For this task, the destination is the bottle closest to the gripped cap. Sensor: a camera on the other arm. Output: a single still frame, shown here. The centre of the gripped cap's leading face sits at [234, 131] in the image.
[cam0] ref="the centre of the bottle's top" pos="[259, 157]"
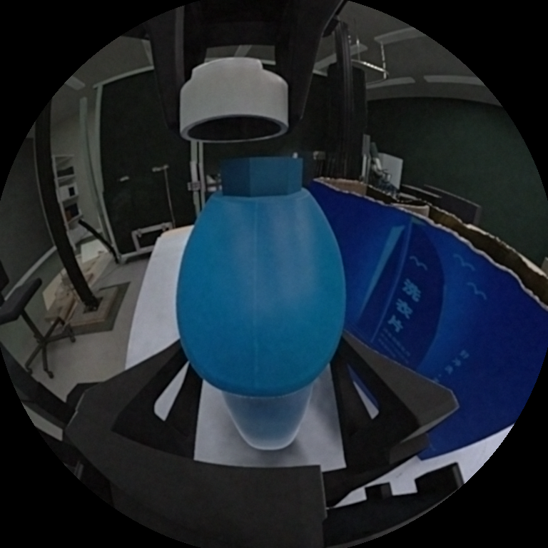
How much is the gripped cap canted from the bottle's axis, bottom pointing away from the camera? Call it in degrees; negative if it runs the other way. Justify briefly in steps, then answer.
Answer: Bottom at [234, 131]
20 mm back along its center line: [234, 77]
If it were straight, that would be at [234, 74]
The difference has a component of 2.5 px away from the camera
At about 1.18 px/mm, that's 2.5 / 1.18 = 2.1 mm
Its rear end leans asin(2.1 / 20) = 6° that way, so its bottom points towards the camera
Answer: -6
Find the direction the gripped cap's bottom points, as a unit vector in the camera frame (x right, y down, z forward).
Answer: [0.01, 0.89, 0.46]
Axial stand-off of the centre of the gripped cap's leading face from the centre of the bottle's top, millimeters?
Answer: 8.8 mm
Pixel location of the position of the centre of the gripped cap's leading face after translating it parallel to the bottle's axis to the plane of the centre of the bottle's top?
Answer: [235, 158]
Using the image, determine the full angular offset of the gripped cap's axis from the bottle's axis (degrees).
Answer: 6°
